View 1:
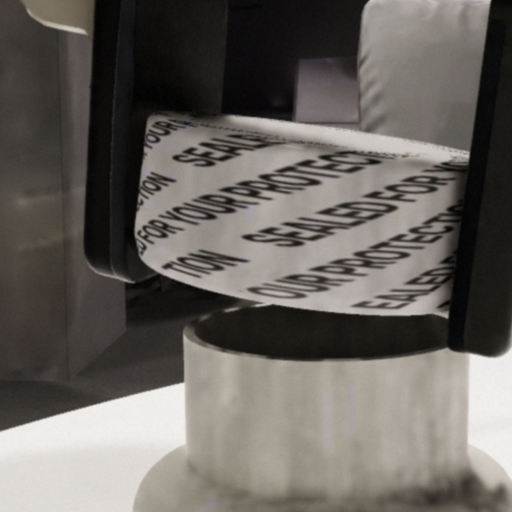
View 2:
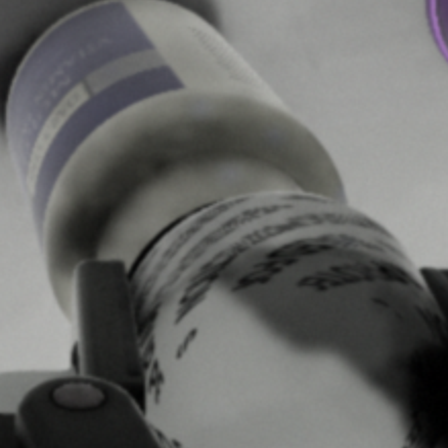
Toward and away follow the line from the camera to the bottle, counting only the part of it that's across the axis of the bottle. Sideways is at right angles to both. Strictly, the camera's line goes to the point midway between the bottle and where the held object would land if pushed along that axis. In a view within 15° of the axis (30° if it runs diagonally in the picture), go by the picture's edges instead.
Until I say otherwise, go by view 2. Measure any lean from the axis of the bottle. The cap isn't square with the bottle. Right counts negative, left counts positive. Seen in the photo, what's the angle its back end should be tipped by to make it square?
-7°
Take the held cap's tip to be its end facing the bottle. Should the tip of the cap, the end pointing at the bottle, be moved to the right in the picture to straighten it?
No
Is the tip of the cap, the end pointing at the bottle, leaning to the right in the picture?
Yes
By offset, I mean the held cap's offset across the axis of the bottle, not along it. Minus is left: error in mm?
3 mm
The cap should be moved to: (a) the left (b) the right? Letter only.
a
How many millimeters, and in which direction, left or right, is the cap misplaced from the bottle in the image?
3 mm, right
